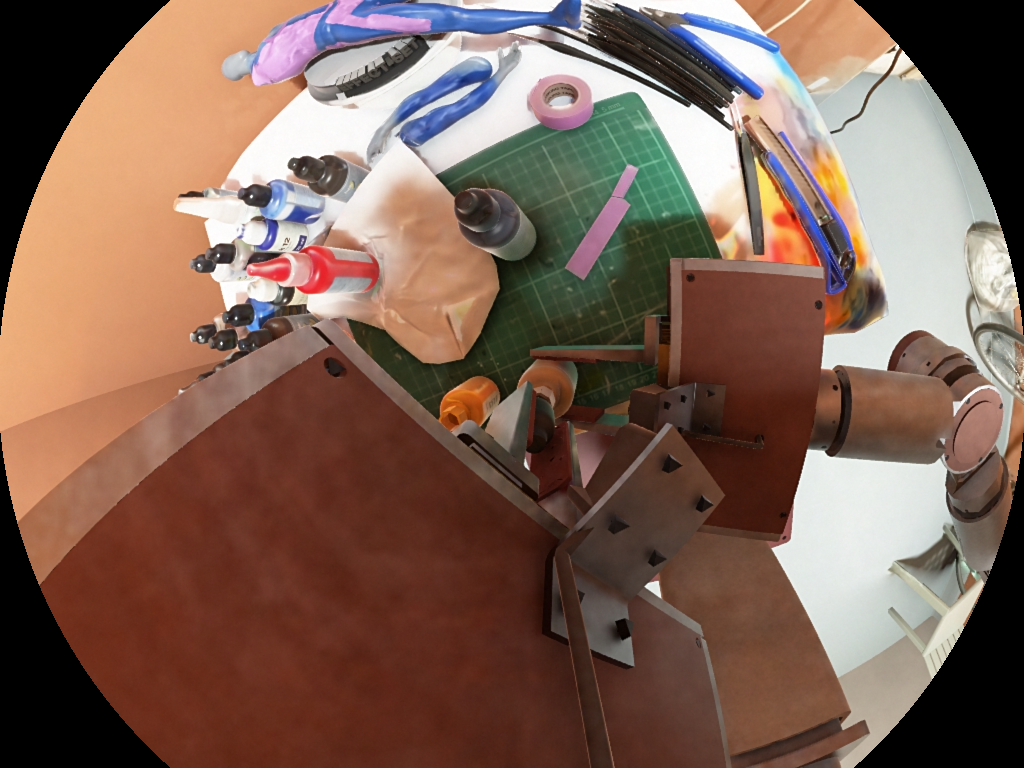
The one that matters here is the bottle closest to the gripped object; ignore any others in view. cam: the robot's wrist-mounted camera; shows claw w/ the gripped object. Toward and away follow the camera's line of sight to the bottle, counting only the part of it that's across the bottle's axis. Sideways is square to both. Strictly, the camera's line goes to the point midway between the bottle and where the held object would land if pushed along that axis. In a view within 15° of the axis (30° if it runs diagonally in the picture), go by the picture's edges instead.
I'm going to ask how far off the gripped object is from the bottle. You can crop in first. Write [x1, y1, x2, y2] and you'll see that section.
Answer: [480, 370, 580, 470]
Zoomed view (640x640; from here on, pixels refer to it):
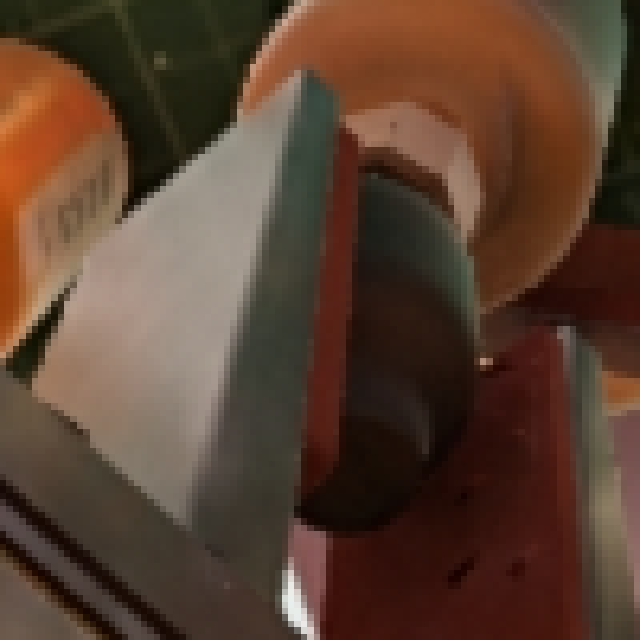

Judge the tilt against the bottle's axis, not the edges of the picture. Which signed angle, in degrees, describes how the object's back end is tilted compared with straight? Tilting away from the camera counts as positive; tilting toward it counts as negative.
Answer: +3°

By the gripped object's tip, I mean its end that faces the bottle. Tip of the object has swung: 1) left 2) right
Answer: 1

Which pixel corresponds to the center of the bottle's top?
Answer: (373, 232)

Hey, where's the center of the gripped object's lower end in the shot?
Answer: (344, 289)

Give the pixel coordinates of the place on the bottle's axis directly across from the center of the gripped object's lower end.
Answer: (342, 293)

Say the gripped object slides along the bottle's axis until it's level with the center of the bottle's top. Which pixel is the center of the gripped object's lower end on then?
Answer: (375, 228)

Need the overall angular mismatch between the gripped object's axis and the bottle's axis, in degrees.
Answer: 12°
